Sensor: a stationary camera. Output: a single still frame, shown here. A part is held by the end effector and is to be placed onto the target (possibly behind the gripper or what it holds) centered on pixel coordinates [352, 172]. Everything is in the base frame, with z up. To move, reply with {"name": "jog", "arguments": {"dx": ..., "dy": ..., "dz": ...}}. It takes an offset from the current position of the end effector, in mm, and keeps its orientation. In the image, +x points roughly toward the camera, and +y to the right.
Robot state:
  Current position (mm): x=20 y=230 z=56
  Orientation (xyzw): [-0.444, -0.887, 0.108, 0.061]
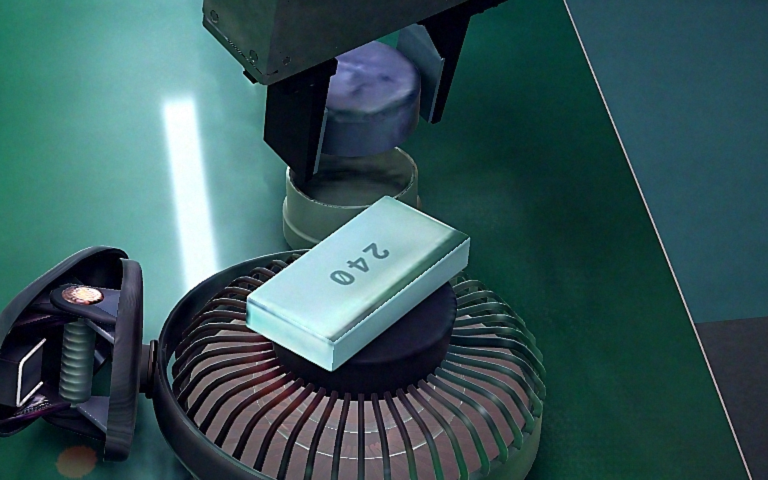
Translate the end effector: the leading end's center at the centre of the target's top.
{"name": "jog", "arguments": {"dx": 3, "dy": 1, "dz": -29}}
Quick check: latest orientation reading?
[-0.444, -0.887, 0.108, 0.061]
